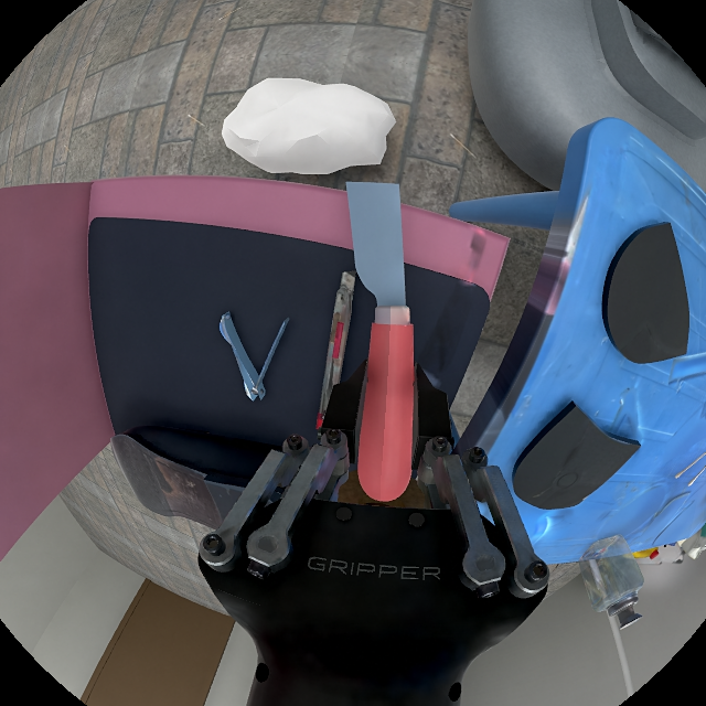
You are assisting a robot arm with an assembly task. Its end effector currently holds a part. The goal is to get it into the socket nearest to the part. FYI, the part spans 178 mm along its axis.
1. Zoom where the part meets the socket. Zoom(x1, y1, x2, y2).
zoom(250, 300, 530, 580)
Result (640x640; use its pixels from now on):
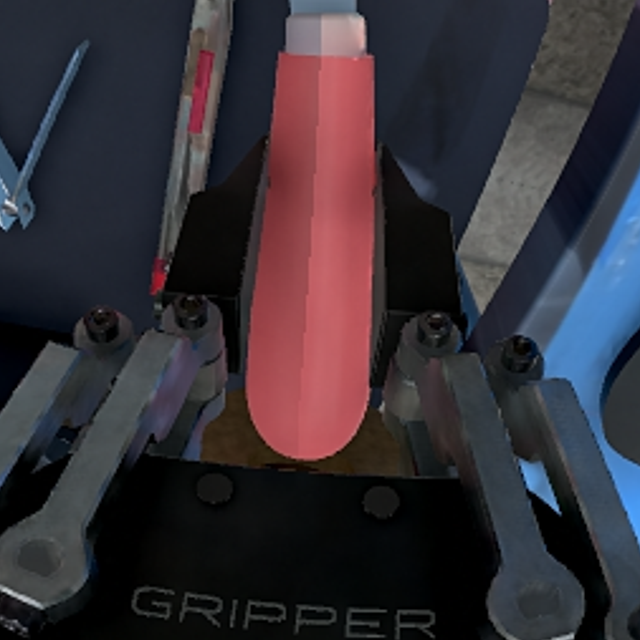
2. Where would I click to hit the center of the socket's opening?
(302, 474)
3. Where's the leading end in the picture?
(303, 446)
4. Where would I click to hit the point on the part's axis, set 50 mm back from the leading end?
(311, 281)
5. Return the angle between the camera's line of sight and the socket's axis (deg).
39°
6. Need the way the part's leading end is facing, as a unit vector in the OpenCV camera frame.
[0.01, 0.98, 0.20]
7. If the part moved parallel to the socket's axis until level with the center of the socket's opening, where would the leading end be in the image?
(297, 467)
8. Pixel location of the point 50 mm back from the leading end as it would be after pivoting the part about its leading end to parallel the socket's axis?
(343, 306)
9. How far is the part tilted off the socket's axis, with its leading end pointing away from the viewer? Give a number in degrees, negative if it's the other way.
-10
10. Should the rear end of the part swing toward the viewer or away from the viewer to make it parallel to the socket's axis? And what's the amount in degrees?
Toward, 10°
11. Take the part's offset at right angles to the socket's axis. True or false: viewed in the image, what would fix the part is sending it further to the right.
True
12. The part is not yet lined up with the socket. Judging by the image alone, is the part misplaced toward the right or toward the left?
Toward the left
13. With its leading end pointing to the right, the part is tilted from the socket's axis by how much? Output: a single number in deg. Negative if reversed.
10
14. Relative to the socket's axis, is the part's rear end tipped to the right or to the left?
Left
